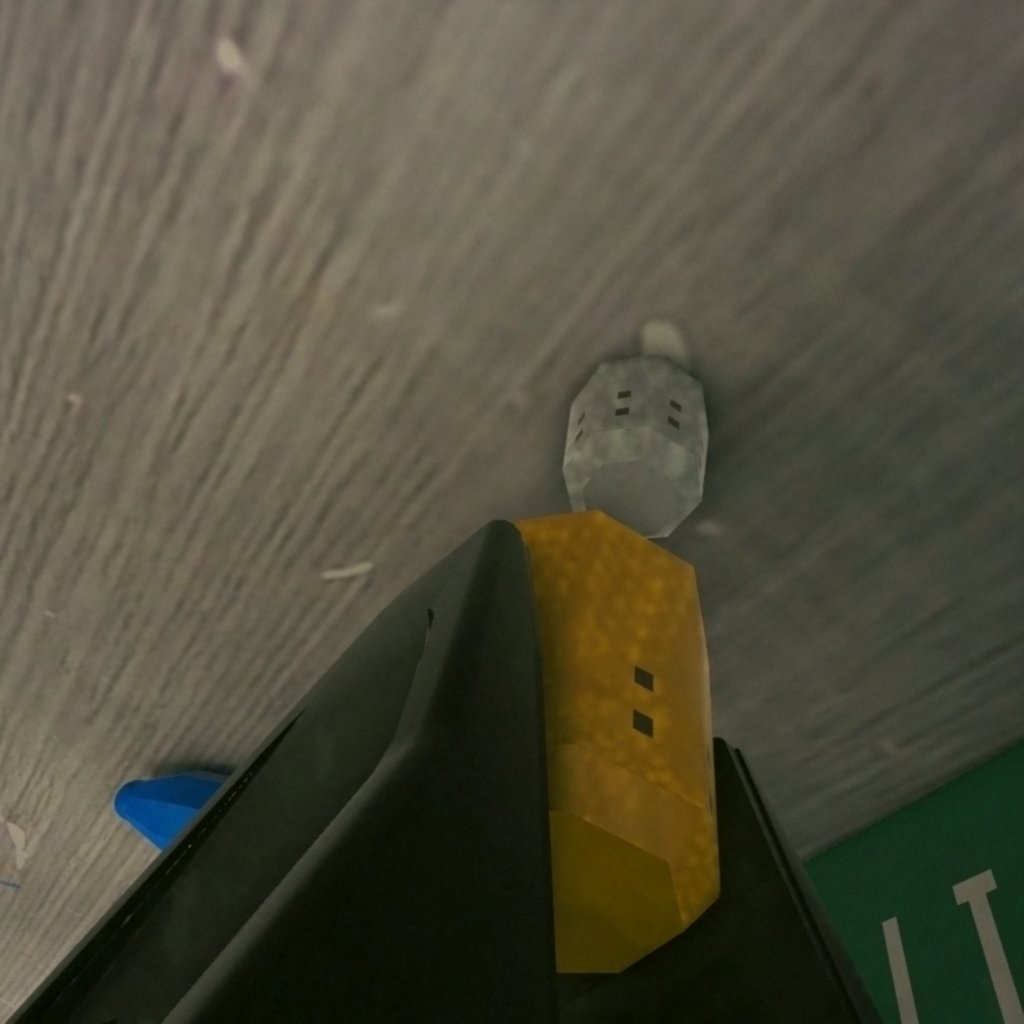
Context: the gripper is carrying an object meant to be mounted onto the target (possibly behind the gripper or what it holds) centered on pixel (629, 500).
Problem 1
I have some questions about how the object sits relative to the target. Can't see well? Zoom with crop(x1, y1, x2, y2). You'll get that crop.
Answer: crop(260, 250, 820, 810)
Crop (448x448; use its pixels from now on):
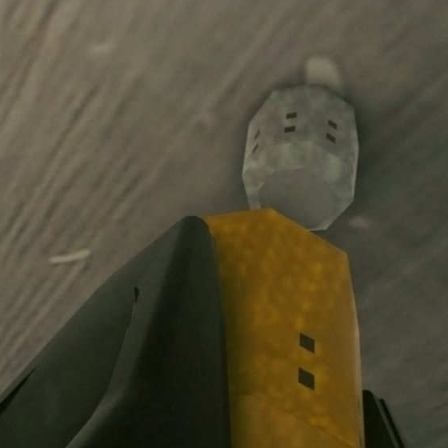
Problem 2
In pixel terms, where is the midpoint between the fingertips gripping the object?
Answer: (206,391)
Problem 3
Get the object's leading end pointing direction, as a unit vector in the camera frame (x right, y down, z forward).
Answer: [0.13, -0.54, 0.83]
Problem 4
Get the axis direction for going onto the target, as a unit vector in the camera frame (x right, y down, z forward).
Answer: [0.19, -0.57, 0.80]
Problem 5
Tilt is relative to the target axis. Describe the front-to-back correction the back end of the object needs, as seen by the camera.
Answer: Leaning away from the camera
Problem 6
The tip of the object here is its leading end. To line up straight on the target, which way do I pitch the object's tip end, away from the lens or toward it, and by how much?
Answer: Toward the lens, 3°
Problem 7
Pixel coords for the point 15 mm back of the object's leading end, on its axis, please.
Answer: (236,396)
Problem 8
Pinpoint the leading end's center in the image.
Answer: (246,298)
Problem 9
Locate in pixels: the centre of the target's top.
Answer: (295,200)
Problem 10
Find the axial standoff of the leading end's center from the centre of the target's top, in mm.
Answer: 20.0 mm
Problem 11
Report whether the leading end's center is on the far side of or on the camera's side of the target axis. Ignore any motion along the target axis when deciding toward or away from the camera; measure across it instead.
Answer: Far side
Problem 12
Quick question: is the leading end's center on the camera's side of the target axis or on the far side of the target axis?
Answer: Far side
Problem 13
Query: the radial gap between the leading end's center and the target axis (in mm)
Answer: 4.6 mm
